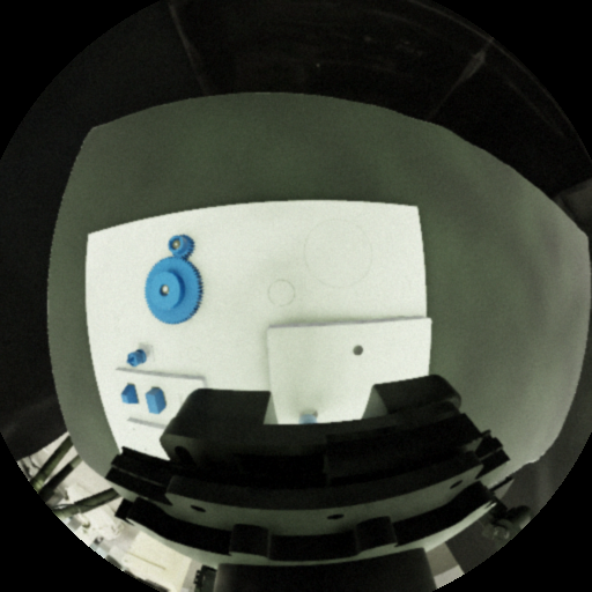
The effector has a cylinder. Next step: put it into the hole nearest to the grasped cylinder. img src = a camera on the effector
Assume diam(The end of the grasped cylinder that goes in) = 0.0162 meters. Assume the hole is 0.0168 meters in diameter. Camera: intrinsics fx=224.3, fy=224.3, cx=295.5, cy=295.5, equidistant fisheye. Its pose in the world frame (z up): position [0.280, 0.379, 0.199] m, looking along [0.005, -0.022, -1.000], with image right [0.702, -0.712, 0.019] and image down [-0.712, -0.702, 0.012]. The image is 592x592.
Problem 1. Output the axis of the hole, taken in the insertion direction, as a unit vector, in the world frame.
[0.00, 0.00, -1.00]
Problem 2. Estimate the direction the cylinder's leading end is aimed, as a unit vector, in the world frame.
[-0.17, -0.22, -0.96]
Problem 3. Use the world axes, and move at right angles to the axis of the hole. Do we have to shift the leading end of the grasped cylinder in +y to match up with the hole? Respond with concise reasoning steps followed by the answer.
Move right ≈ 1.6 mm, along [0.79, -0.62, 0.00]
Move away from the camera ≈ 1.8 mm, along [-0.62, -0.79, 0.00]
y: 1.6 × -0.62 + 1.8 × -0.79 = -2.4 mm
So: no
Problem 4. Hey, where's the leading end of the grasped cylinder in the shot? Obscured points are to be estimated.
(307, 422)
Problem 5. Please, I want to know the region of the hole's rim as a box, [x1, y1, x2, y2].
[299, 407, 318, 422]
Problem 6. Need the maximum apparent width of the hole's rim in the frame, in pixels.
19 px
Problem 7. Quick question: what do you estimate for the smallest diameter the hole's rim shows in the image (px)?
15 px
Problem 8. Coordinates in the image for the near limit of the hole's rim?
(307, 407)
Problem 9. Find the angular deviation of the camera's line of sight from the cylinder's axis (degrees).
17 degrees
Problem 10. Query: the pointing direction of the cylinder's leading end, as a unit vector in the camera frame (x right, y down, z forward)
[0.02, 0.26, 0.96]
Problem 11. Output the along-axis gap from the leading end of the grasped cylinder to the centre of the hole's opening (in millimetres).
14.4 mm
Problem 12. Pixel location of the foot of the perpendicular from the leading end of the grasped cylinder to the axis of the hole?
(309, 423)
